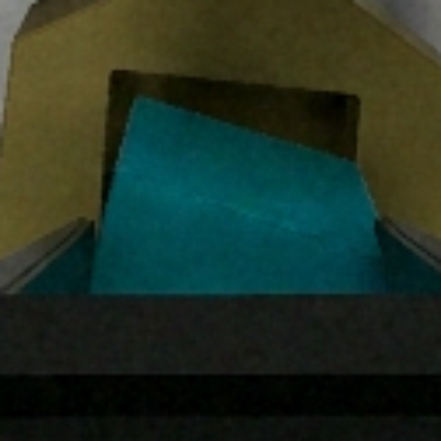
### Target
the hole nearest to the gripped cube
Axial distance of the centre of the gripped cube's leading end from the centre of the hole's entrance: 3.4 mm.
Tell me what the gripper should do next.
Tilt the gripped cube's rear end 4 degrees away from the viewer, pivoting on its leading end. Roll it 11 degrees anticlockwise, as seen from its rear end. Shift the gripped cube 2.1 mm to the right and 4.6 mm toward the viewer. Then push it straight in.

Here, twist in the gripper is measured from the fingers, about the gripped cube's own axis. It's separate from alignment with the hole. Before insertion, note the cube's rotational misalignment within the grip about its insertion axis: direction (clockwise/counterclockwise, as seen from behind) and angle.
Clockwise, 18°

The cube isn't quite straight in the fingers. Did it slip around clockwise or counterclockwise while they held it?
It slipped around clockwise, 18 degrees.
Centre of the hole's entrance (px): (227, 198)
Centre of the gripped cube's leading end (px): (220, 233)
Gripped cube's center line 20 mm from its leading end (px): (224, 288)
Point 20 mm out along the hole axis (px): (235, 256)
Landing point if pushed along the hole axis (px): (219, 223)
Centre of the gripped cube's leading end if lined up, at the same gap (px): (229, 207)
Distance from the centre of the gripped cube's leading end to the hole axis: 5.0 mm
